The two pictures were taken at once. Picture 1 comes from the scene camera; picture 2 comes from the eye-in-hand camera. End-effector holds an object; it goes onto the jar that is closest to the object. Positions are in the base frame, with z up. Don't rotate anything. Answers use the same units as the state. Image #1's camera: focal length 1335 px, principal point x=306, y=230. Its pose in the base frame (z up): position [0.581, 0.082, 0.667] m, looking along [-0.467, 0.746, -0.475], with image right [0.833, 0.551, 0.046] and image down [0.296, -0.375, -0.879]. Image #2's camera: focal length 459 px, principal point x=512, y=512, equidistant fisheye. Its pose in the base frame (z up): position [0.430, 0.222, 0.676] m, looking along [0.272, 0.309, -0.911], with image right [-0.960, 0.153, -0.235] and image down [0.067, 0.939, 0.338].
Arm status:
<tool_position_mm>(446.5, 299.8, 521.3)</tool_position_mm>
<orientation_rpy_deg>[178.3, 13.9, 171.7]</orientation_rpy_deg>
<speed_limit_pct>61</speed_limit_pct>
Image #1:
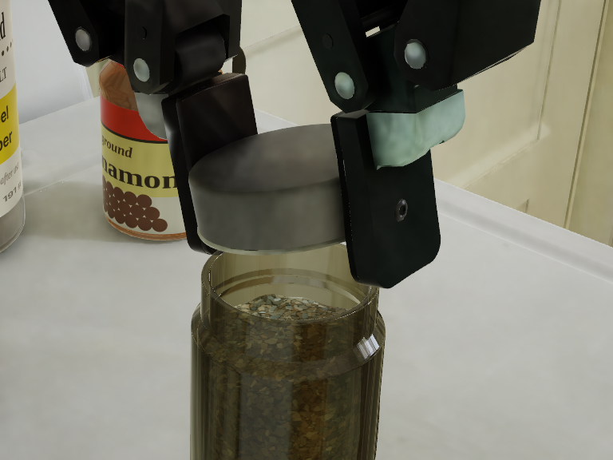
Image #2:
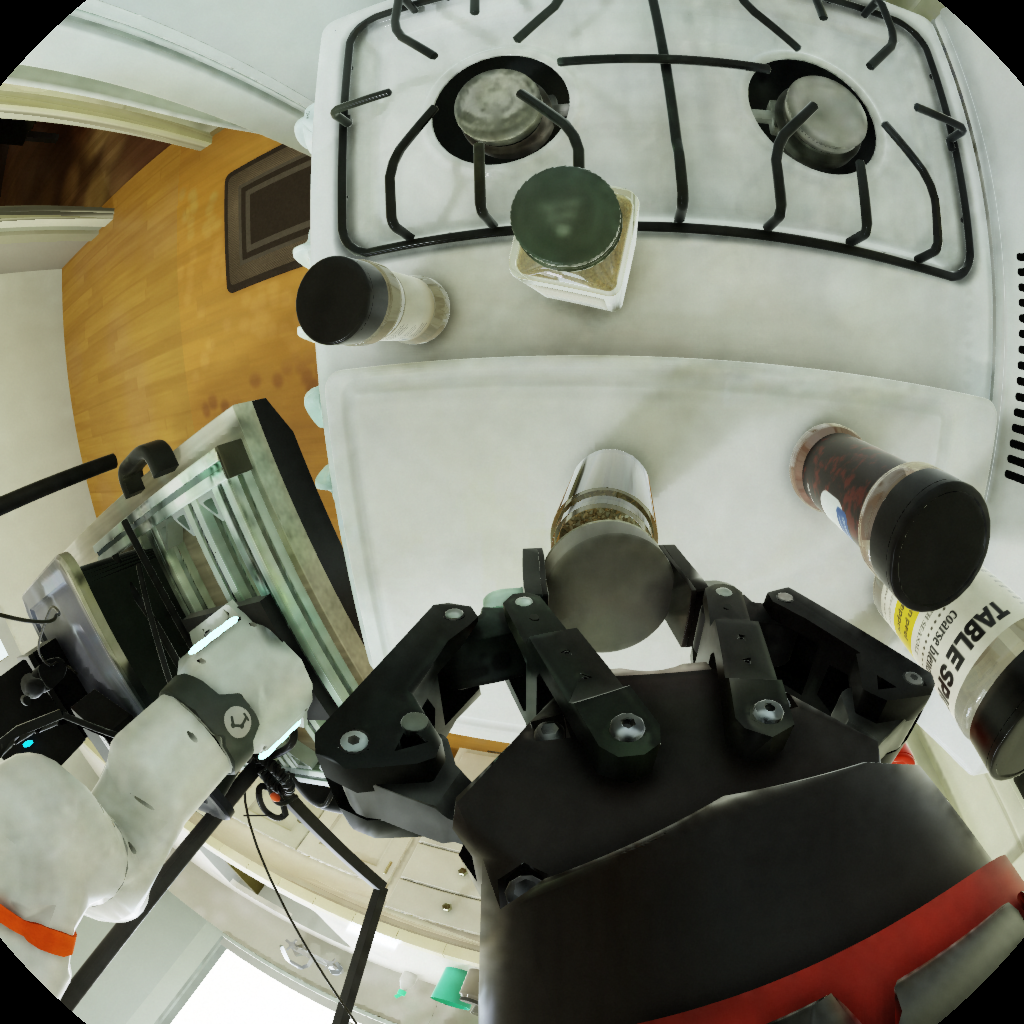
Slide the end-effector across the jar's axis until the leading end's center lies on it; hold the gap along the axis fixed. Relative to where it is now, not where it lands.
(1.0, -4.4, 0.0)

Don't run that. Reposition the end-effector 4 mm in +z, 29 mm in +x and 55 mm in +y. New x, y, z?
(475.5, 354.8, 525.3)

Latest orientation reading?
[178.3, 13.9, 171.7]
